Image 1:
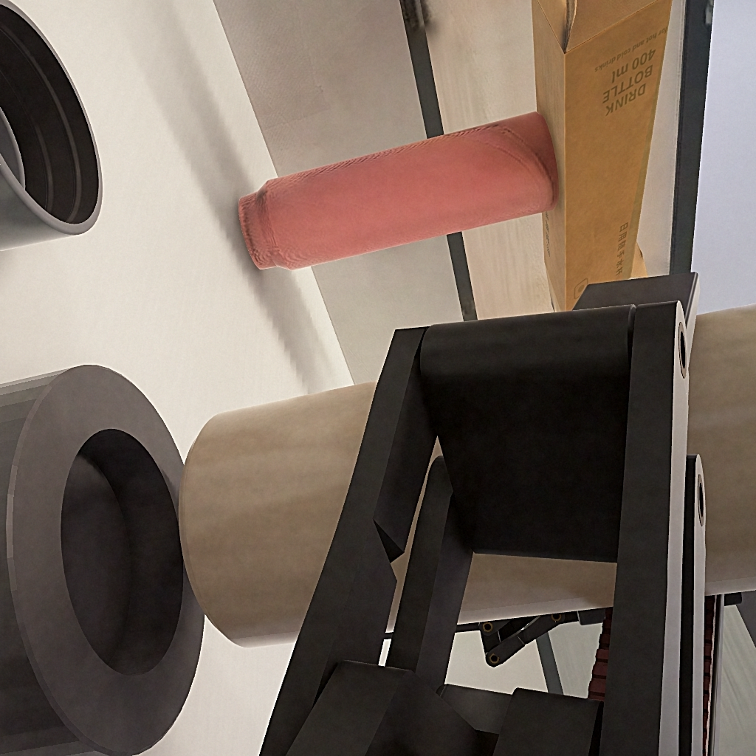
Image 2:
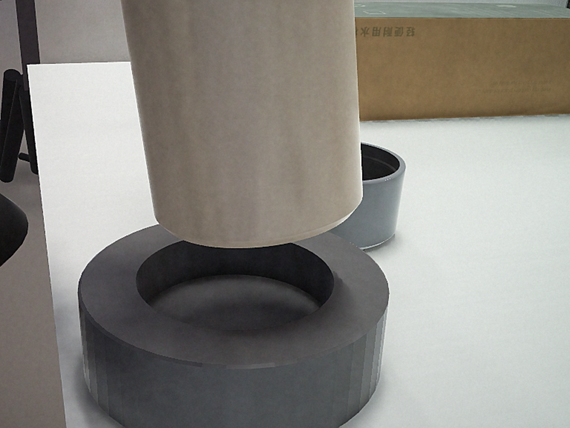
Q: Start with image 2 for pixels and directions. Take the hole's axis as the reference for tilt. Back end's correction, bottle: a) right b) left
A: a

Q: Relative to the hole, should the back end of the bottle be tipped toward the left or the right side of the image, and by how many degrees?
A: Toward the right side, 7 degrees

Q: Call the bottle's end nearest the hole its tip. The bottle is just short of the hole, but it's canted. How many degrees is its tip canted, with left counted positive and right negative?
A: -7°

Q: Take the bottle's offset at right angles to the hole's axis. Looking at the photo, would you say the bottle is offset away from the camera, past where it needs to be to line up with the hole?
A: No

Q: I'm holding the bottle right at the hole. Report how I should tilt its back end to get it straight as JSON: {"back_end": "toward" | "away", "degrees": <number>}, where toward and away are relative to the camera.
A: {"back_end": "toward", "degrees": 3}

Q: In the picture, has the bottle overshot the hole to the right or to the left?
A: It has overshot to the right.
